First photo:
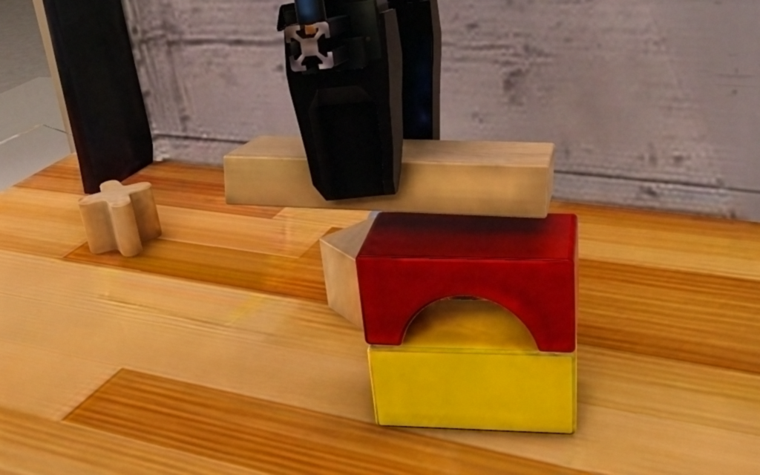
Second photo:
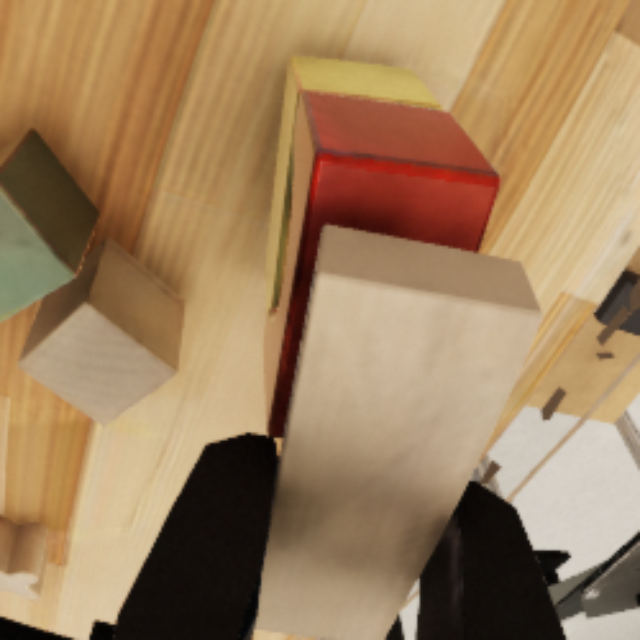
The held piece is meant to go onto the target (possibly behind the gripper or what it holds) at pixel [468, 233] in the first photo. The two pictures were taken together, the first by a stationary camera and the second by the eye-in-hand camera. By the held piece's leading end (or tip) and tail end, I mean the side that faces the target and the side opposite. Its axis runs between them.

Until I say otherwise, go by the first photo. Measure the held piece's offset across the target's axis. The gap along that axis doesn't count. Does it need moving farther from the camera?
No.

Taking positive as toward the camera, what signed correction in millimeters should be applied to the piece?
+4 mm

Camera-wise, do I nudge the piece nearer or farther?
nearer

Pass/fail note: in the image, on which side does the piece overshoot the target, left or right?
Left

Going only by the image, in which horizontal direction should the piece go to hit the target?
Rightward

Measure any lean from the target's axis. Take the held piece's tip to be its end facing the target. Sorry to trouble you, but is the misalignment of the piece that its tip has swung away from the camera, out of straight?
No

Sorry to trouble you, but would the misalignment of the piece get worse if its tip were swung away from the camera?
No

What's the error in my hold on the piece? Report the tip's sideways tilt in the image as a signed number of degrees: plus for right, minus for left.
-4°
